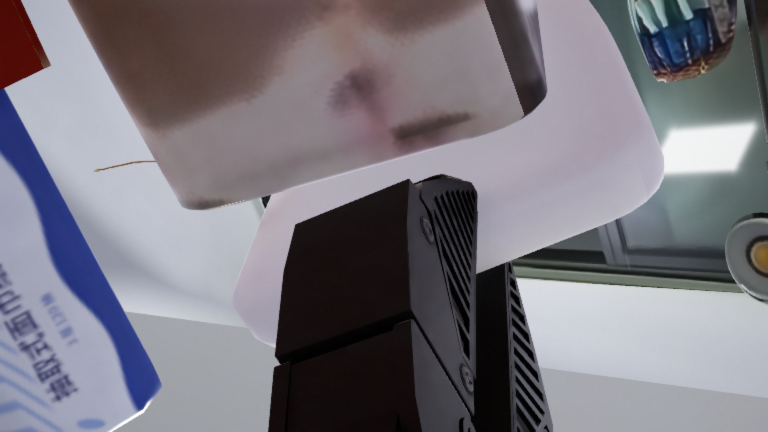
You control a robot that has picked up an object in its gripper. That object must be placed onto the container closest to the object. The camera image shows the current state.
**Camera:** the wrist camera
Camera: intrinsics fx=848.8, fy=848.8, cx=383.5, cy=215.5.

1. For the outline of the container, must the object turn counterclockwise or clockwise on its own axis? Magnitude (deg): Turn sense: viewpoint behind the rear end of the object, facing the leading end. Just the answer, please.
Counterclockwise, 2.6°

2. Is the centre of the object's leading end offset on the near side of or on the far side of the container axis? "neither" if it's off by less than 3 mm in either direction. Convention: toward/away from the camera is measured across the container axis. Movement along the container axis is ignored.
Near side

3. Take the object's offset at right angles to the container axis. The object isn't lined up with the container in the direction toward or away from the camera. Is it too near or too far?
Too near

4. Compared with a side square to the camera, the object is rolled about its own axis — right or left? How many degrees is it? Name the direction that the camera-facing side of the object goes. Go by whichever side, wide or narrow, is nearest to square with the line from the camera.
Left, 12.8°

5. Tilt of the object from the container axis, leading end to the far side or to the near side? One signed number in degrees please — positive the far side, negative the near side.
-0.4

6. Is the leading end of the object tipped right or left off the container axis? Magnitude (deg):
Left, 8.0°

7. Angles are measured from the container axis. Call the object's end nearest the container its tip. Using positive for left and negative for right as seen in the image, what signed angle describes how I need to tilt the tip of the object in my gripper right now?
-8.0°

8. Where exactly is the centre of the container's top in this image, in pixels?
x=386, y=75

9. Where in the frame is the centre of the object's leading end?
x=403, y=108

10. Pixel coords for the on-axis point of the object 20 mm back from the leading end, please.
x=429, y=158

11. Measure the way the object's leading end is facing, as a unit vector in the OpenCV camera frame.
[-0.46, -0.79, -0.41]

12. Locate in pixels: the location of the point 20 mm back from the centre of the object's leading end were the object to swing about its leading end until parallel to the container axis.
x=422, y=161
